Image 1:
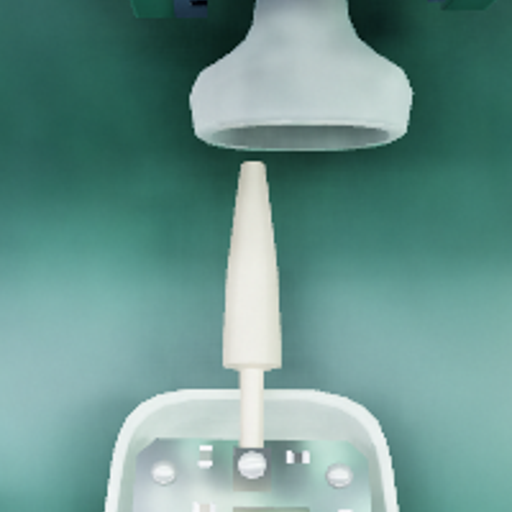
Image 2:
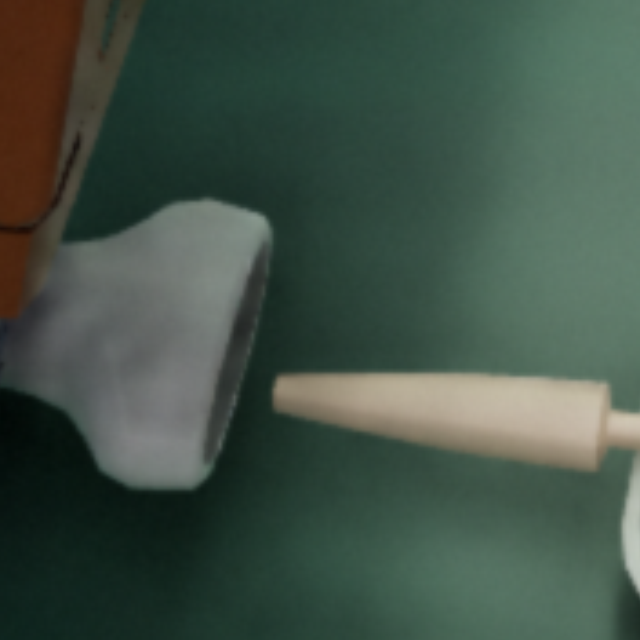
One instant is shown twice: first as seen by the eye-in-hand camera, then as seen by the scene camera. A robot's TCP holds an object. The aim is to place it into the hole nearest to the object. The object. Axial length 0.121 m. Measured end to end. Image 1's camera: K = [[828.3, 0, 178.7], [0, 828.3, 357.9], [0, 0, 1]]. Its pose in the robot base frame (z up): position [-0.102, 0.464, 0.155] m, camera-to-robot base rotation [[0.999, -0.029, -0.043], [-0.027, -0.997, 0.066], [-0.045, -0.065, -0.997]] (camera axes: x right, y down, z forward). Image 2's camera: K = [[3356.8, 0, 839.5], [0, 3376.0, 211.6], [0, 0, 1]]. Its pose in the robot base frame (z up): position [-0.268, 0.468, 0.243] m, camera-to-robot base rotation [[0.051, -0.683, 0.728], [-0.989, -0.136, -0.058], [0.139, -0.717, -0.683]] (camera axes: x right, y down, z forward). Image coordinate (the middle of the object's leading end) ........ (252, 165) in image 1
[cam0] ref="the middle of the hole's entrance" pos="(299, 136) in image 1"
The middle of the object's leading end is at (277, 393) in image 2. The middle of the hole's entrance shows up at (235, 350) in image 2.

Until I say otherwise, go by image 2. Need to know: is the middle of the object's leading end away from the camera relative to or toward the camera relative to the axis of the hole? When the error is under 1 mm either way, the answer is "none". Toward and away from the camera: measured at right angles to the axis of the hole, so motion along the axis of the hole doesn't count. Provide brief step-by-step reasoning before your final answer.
Image 2: leading end at (277, 393), hole at (235, 350)
Image 1: leading end at (252, 165), hole at (299, 136)
Let g be the gap along the axis, d the offset away from image 2's camera, and s the offset downward in image 2
s ≈ 2.7 mm
In image 2 it looks 3.6 mm out along the axis: 0.99 g + 0.14 d = 3.6
In image 1 it looks -5.6 mm across the axis (right is positive): 0.6 d - 0.8 s = -5.6
Solving: g = 4.4 mm, d = -5.7 mm
Final answer: Toward
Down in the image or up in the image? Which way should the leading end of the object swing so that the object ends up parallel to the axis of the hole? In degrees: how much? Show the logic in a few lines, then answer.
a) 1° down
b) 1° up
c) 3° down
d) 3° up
Leading end at (277, 393)
20 mm back along its center line: (542, 421)
If it were straight, that would be at (541, 436)
The difference has a component of 14.9 px up in the image
At about 13.5 px/mm, that's 14.9 / 13.5 = 1.1 mm
Its back end leans asin(1.1 / 20) = 3° that way, so its leading end points down in the image
Final answer: d
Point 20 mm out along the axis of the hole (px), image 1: (299, 296)
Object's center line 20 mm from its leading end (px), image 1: (252, 328)
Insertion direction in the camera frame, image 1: [0.01, -1.00, 0.06]
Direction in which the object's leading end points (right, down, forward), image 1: [0.02, -0.99, 0.15]
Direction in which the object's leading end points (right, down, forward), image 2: [-0.99, -0.10, 0.03]
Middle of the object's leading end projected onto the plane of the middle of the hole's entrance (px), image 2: (218, 383)
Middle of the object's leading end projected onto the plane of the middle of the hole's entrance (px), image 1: (253, 129)
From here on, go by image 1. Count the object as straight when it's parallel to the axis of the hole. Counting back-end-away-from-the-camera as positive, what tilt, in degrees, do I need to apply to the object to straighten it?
5 degrees
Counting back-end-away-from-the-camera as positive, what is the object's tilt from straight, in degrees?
-5 degrees
